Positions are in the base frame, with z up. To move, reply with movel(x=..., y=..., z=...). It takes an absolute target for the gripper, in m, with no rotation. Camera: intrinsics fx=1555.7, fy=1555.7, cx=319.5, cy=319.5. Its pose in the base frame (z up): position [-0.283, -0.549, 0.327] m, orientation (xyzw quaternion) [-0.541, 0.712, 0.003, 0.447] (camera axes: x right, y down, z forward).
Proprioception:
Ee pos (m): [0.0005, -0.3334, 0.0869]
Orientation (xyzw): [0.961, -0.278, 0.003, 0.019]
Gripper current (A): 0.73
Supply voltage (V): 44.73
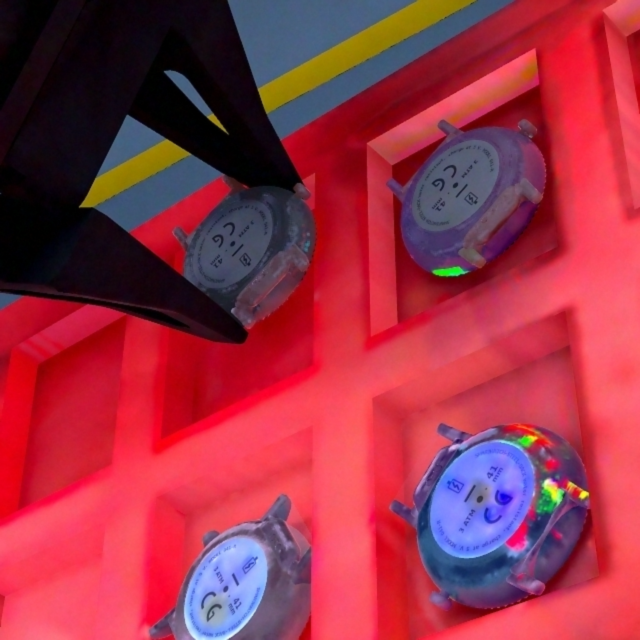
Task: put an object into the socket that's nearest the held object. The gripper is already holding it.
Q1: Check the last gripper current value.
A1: 0.73 A
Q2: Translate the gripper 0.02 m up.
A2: movel(x=0.0005, y=-0.3334, z=0.1069)
